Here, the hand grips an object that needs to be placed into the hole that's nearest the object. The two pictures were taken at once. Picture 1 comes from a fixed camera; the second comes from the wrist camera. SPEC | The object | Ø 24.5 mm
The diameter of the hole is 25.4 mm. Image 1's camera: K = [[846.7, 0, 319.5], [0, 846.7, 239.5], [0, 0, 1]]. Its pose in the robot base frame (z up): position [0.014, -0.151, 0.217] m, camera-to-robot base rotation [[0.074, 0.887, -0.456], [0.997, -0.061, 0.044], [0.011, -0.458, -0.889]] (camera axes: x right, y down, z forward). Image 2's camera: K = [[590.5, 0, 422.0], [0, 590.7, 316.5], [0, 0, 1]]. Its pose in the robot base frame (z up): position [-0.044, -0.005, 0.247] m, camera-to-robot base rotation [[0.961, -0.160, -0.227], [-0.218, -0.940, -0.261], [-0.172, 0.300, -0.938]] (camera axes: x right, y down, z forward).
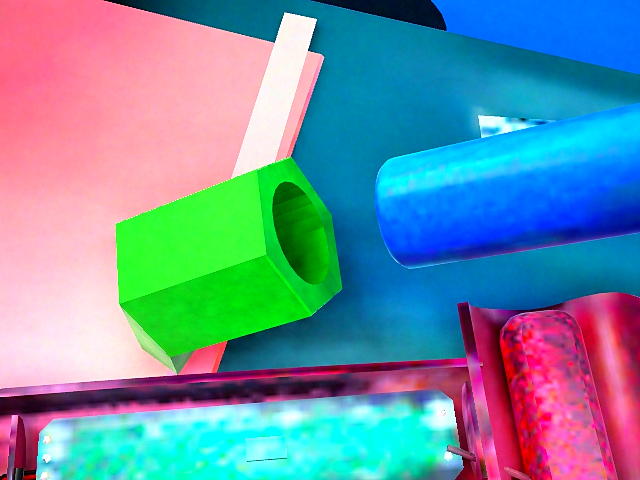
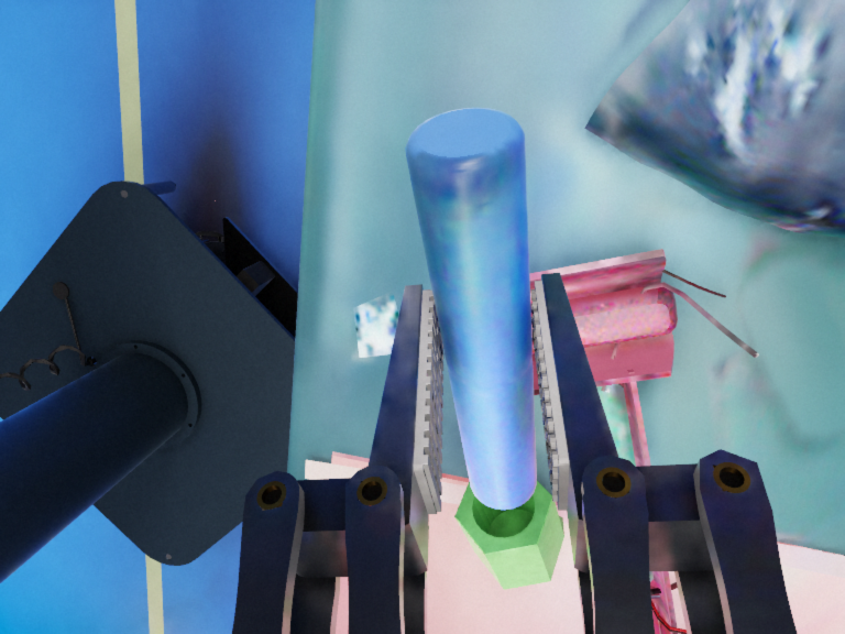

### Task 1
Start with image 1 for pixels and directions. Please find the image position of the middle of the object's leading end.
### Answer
[393, 215]

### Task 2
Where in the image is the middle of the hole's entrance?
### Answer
[301, 232]

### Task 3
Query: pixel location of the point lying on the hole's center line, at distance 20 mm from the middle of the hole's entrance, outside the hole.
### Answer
[376, 207]

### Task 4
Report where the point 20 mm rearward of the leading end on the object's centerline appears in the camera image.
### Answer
[481, 198]

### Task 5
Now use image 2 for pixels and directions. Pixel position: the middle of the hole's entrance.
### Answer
[503, 506]

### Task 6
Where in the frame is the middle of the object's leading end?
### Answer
[503, 481]

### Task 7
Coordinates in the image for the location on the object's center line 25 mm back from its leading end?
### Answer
[499, 444]

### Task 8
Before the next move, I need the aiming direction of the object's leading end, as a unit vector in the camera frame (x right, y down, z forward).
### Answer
[0.15, 0.70, 0.70]

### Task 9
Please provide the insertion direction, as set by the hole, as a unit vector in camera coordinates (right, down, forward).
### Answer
[0.28, 0.65, 0.71]

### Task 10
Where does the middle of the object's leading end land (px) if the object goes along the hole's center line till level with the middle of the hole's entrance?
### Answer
[514, 509]

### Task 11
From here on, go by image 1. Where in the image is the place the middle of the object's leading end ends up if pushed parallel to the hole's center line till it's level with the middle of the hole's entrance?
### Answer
[299, 246]

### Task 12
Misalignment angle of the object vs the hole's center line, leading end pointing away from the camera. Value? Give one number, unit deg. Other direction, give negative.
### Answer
+2

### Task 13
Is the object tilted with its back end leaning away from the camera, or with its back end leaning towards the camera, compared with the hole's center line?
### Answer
towards

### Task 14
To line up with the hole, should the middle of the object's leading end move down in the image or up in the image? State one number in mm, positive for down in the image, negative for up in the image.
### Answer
-3

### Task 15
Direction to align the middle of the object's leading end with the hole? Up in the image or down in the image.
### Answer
up

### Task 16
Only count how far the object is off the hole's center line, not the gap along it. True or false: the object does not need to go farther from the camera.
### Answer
False

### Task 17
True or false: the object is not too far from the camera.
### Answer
True

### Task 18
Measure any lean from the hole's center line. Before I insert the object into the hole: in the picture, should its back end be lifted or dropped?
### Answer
Lifted
